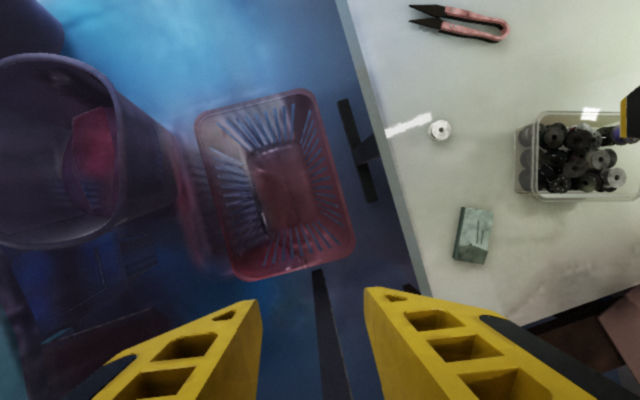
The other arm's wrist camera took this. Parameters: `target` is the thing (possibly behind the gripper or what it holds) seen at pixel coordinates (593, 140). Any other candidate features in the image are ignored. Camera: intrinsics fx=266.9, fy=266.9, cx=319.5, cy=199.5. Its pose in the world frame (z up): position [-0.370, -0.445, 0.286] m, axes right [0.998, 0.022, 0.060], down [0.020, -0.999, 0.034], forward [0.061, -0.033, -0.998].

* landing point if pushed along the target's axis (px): (588, 140)

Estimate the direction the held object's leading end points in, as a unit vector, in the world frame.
[0.08, 0.00, -1.00]

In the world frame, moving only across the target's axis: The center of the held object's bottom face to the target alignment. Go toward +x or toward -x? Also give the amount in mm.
+x, 5 mm

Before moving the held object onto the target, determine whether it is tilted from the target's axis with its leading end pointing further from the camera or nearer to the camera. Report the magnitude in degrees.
further, 4 deg
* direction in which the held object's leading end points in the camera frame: [0.02, -0.03, 1.00]

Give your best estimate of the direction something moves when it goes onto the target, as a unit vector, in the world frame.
[0.00, 0.00, -1.00]

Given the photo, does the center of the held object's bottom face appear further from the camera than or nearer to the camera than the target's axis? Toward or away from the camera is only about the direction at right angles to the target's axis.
nearer

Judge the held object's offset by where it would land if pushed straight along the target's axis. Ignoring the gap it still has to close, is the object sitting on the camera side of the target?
Yes
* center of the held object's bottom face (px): (621, 134)
